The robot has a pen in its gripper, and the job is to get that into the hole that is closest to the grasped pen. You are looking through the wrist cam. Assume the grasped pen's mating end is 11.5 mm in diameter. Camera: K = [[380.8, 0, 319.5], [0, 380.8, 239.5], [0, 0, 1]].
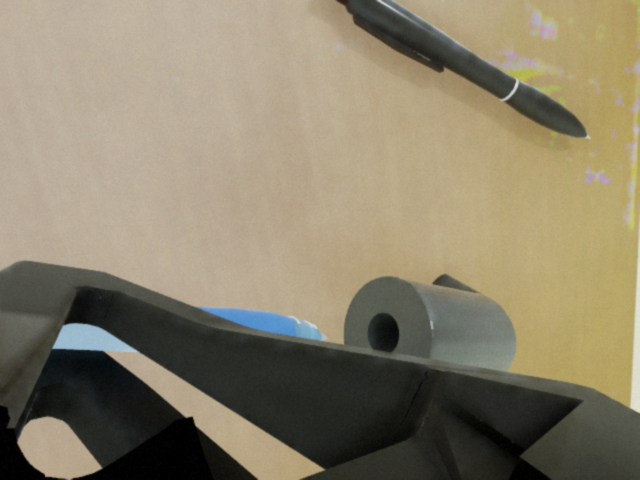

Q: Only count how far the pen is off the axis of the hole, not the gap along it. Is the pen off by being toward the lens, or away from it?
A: Away from the lens, 6.1 mm.
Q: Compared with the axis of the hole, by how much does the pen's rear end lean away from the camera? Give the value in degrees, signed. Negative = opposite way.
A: -10
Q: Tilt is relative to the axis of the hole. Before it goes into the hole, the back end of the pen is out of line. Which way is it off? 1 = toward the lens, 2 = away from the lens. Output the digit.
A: 1
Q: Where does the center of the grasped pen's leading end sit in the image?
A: (326, 337)
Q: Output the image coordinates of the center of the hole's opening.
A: (382, 333)
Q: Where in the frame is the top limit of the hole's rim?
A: (382, 312)
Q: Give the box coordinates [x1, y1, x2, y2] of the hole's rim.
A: [367, 312, 399, 355]
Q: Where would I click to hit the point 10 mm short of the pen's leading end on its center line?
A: (304, 336)
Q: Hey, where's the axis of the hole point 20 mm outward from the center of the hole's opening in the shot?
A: (336, 331)
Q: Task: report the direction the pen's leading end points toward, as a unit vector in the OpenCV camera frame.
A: [0.63, 0.22, 0.74]
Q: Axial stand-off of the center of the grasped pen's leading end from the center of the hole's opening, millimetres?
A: 18.6 mm
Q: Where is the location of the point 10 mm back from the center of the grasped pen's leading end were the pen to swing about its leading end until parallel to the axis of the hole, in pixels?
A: (299, 336)
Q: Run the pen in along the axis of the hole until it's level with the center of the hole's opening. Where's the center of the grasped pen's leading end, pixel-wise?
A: (368, 339)
